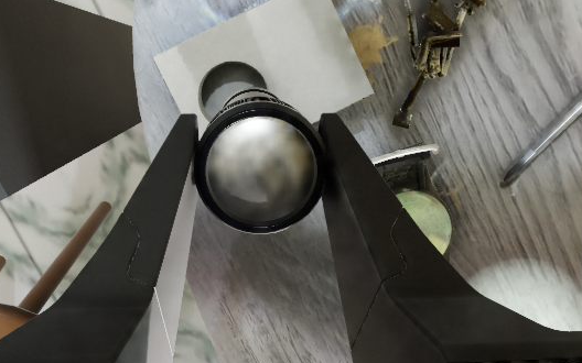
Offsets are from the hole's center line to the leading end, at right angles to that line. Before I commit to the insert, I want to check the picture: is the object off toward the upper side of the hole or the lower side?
It's off toward the lower side in the picture.

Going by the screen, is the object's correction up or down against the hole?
The correction is up on the screen.

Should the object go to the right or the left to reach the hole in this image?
The left

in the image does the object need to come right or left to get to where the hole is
left
